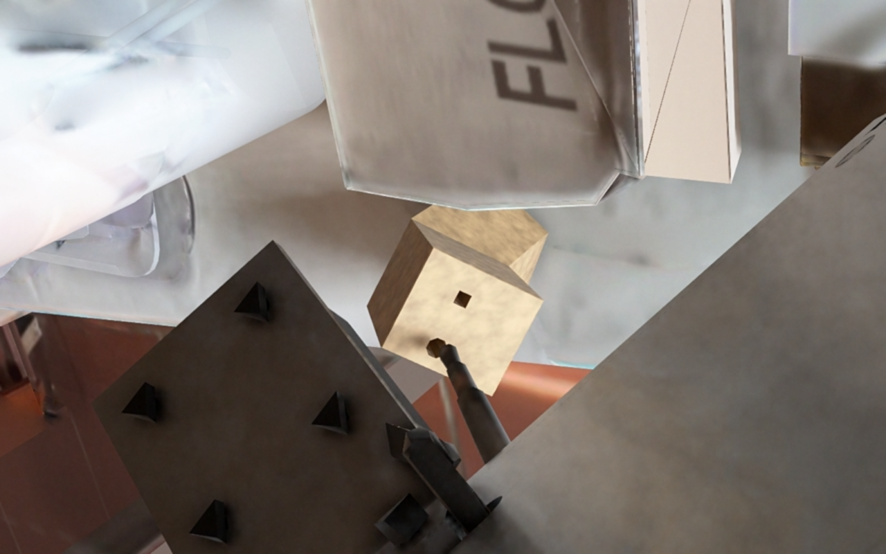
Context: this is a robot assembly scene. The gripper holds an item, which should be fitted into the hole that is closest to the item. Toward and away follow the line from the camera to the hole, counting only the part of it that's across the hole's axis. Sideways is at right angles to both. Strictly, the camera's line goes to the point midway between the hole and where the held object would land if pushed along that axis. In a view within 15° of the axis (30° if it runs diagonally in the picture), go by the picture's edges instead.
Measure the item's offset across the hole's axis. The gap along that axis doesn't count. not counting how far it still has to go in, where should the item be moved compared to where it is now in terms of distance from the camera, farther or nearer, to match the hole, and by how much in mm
farther, 2 mm

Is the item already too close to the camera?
Yes

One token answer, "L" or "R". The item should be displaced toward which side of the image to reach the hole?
L

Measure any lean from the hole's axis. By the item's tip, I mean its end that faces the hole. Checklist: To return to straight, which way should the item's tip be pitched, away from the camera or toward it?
The tip should be pitched 2° toward the camera.

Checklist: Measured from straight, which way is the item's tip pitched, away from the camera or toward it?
The tip is pitched 2° away from the camera.

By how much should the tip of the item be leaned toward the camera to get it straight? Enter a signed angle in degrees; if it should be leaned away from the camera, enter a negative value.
2°
